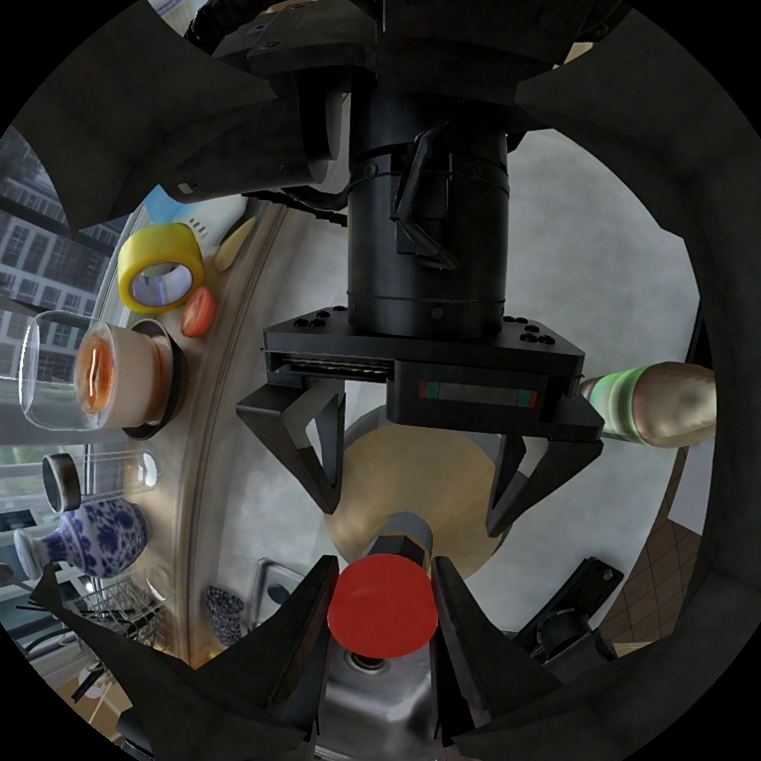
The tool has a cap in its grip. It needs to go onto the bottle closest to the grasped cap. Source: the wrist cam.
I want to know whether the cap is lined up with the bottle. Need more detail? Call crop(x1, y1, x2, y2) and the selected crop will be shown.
crop(320, 520, 460, 660)
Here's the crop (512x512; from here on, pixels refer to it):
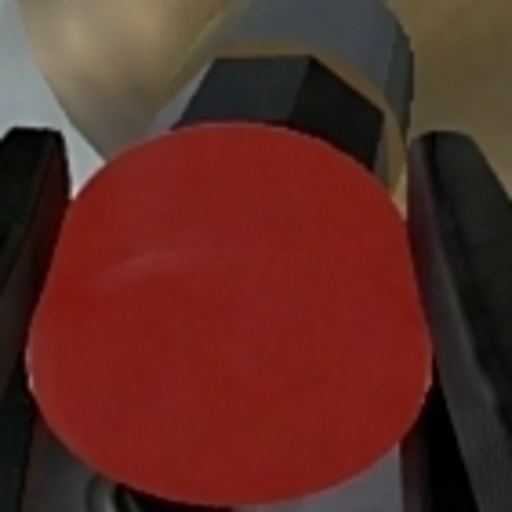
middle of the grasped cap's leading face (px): (234, 254)
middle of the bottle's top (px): (244, 230)
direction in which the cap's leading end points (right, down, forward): [0.03, 0.03, 1.00]
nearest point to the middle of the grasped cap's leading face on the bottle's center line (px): (234, 254)
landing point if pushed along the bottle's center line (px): (243, 230)
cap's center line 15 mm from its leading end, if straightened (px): (196, 346)
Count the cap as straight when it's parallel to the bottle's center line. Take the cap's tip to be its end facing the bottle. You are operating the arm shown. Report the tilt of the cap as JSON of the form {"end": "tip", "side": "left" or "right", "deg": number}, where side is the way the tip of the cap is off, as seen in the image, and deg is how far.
{"end": "tip", "side": "left", "deg": 11}
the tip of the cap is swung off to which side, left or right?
left
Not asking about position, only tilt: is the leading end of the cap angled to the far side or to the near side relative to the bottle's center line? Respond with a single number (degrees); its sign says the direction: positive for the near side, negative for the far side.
0
